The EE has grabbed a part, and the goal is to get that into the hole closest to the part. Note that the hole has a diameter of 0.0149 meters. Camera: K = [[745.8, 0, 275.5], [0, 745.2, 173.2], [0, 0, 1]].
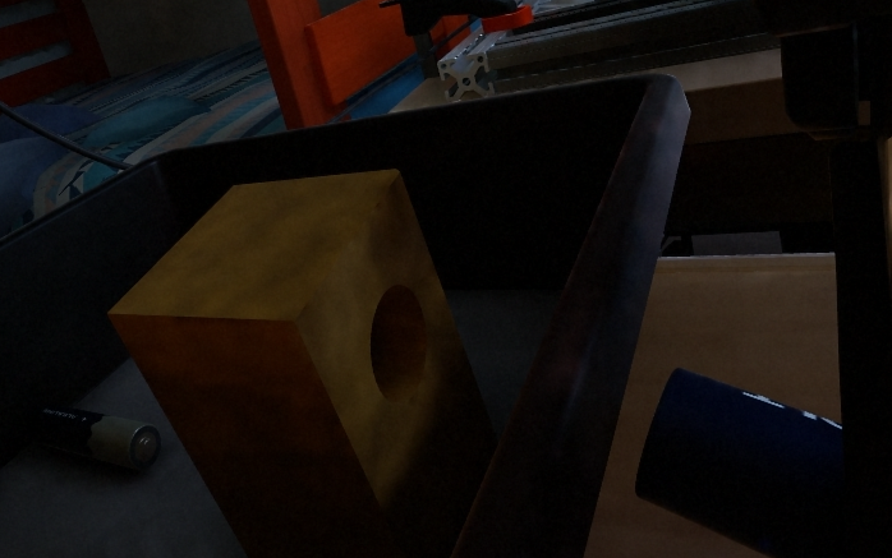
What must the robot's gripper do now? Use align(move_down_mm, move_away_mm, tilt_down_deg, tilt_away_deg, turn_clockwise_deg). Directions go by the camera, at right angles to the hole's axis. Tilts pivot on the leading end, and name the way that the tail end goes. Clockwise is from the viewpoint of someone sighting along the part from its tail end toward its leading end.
align(-7.2, -2.6, -18, -5, 0)
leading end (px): (655, 430)
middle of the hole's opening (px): (400, 343)
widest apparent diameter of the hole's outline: 120 px
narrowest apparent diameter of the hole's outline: 56 px
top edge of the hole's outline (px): (402, 285)
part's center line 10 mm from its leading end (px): (766, 475)
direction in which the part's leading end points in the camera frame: [-0.78, -0.24, 0.58]
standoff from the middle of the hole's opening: 28.8 mm
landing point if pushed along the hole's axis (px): (407, 403)
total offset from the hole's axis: 7.7 mm
